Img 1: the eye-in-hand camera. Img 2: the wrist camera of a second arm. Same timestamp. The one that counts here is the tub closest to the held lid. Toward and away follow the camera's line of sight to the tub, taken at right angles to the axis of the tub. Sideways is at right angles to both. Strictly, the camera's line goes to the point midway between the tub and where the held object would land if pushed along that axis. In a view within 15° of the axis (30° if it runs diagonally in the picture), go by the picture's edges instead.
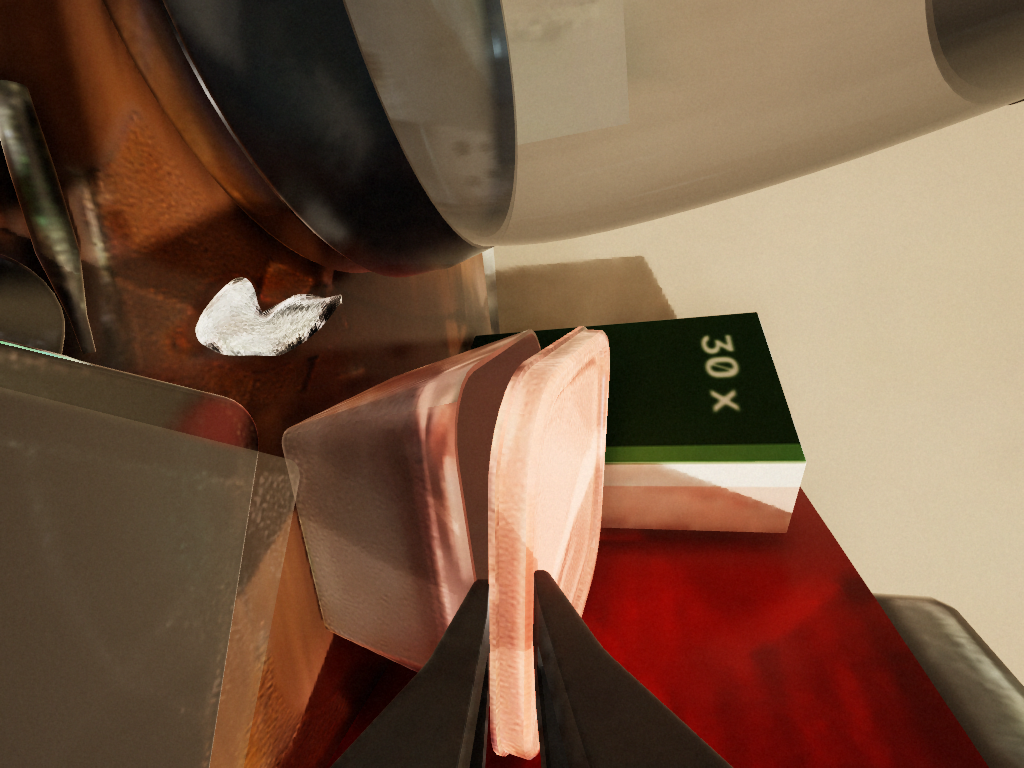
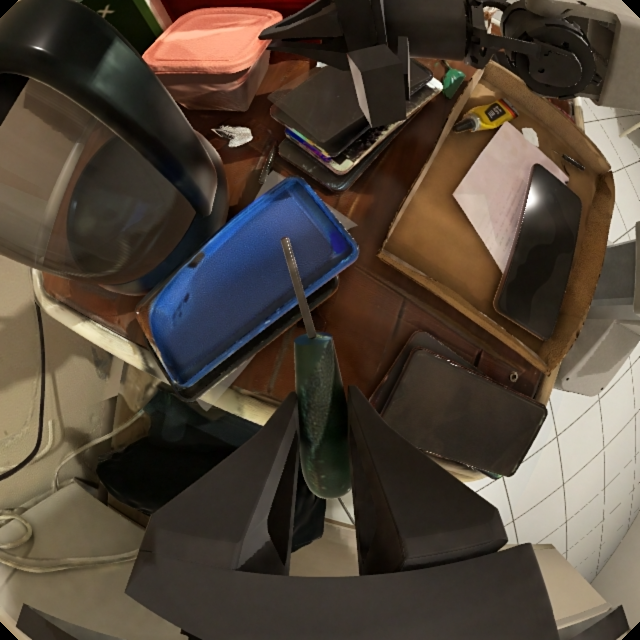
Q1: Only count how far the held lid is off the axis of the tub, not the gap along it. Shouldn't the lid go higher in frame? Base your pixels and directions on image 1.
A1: Yes
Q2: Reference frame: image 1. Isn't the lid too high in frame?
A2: No
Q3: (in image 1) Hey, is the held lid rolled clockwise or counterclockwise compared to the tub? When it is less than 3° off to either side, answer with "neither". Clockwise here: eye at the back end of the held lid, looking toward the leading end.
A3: neither
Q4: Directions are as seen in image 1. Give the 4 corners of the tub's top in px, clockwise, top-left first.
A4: (443, 382), (539, 321), (561, 537), (499, 751)
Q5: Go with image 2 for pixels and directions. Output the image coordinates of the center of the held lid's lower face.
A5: (212, 38)
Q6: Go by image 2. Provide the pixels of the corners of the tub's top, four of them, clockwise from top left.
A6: (188, 23), (280, 19), (240, 85), (142, 88)
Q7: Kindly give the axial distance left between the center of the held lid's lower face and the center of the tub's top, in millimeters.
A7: 10
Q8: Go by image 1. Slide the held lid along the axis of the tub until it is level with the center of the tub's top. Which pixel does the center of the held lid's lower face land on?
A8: (521, 503)
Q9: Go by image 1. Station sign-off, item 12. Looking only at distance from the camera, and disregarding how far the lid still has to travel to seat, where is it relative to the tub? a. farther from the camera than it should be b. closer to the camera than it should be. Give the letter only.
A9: b
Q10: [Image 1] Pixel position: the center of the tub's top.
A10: (523, 487)
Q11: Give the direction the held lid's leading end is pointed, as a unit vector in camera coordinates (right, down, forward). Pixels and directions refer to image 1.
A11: [-0.94, -0.09, 0.32]
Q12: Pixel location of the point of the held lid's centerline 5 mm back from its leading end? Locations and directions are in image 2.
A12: (211, 34)
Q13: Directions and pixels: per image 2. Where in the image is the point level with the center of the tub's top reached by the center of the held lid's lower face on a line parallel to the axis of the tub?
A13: (215, 46)
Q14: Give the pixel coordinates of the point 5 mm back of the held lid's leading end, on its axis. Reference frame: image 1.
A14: (567, 506)
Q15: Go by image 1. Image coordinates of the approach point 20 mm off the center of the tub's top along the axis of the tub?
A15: (584, 488)
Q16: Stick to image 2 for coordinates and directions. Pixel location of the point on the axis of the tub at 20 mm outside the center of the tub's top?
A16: (203, 33)
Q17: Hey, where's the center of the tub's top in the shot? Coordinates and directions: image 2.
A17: (210, 48)
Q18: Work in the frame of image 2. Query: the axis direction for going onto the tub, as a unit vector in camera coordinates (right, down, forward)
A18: [0.02, -0.01, 1.00]
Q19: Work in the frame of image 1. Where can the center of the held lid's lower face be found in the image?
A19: (552, 503)
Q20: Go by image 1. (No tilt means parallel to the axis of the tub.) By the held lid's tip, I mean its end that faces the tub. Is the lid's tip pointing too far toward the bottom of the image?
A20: No
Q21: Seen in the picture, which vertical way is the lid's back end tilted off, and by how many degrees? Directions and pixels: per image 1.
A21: Down, 8°
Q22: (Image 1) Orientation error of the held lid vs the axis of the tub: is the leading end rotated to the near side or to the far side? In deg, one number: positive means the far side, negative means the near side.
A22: 1
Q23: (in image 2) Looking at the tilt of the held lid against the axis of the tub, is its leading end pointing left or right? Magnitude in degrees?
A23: 8° left
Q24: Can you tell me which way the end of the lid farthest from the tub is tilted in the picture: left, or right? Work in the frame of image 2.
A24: Right
